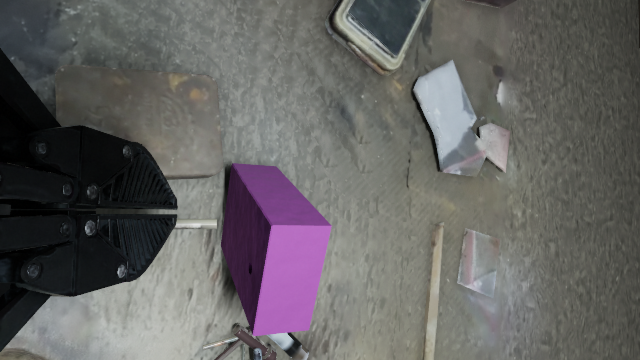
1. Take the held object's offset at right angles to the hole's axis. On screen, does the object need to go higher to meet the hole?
No
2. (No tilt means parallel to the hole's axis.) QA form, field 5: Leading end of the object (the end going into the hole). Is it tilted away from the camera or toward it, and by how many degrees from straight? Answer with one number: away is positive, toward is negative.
-11.5°
